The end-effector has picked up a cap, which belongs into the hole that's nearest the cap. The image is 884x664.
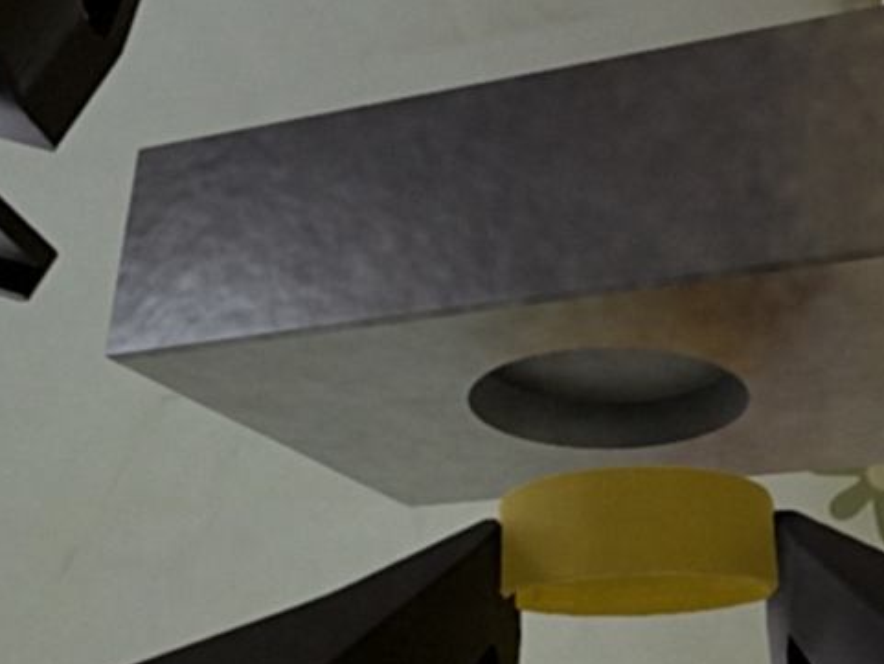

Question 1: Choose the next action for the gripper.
Move the cap 2.6 mm left and 1.8 mm closer to the camera. Then slide it straight in.
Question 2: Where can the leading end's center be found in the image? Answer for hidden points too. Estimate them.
(635, 501)
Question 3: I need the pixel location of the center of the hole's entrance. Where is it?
(609, 405)
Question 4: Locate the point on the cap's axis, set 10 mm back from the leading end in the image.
(638, 595)
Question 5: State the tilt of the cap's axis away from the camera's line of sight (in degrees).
75 degrees
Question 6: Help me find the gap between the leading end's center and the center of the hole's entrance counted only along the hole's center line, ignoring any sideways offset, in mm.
10.3 mm
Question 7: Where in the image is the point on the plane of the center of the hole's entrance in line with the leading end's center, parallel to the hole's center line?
(633, 411)
